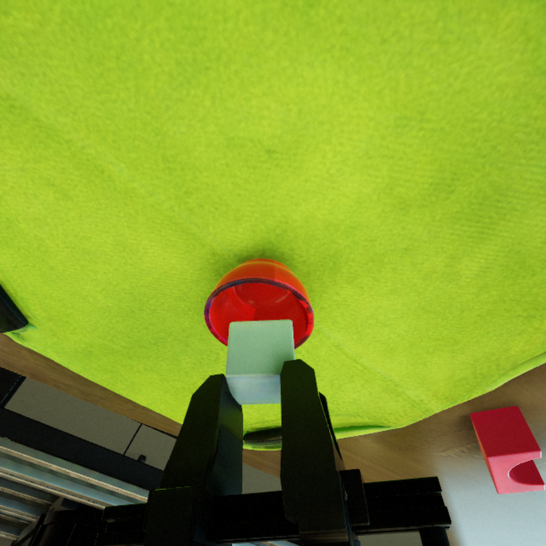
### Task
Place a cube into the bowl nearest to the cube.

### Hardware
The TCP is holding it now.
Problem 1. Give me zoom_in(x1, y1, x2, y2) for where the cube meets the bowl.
zoom_in(170, 240, 350, 420)
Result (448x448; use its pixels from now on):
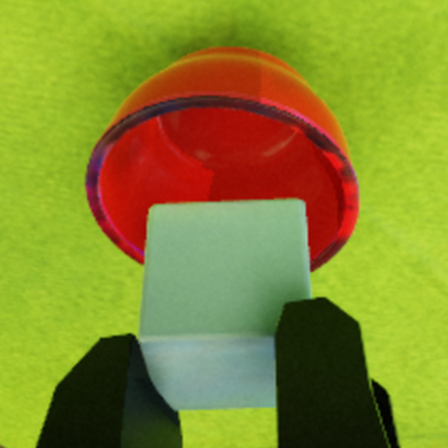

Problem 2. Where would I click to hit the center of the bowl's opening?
x=221, y=203

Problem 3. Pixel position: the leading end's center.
x=231, y=240

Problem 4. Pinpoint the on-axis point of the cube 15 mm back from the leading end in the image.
x=230, y=323

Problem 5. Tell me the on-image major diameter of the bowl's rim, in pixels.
247

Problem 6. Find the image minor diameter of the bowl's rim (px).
171

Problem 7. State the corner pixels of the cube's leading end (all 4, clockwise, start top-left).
x=148, y=201, x=304, y=195, x=305, y=275, x=165, y=280

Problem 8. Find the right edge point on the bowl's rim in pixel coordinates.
x=344, y=220

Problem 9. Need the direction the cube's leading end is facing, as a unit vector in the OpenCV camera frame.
[-0.02, -0.72, 0.69]

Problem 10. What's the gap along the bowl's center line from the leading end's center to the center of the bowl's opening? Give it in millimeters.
8 mm

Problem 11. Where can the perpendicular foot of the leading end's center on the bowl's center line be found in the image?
x=216, y=238

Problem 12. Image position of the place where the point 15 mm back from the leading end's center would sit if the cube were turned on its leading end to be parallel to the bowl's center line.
x=221, y=316

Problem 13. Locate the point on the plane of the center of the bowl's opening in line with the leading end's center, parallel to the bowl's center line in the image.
x=235, y=206

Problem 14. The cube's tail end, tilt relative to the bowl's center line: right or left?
right

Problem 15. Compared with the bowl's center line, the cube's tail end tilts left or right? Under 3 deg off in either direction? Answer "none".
right

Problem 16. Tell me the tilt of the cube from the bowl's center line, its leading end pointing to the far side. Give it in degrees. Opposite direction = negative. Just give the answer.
-7

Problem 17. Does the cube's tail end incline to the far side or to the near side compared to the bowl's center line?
far side

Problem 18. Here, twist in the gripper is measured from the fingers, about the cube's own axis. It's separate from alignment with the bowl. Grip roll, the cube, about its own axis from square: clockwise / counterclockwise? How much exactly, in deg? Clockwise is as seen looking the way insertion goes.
14 deg clockwise

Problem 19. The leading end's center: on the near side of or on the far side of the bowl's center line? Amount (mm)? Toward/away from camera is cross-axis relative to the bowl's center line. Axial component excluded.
0 mm

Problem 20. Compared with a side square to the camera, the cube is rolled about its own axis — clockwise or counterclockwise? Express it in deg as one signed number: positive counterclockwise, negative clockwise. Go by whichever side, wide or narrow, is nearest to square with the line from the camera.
4
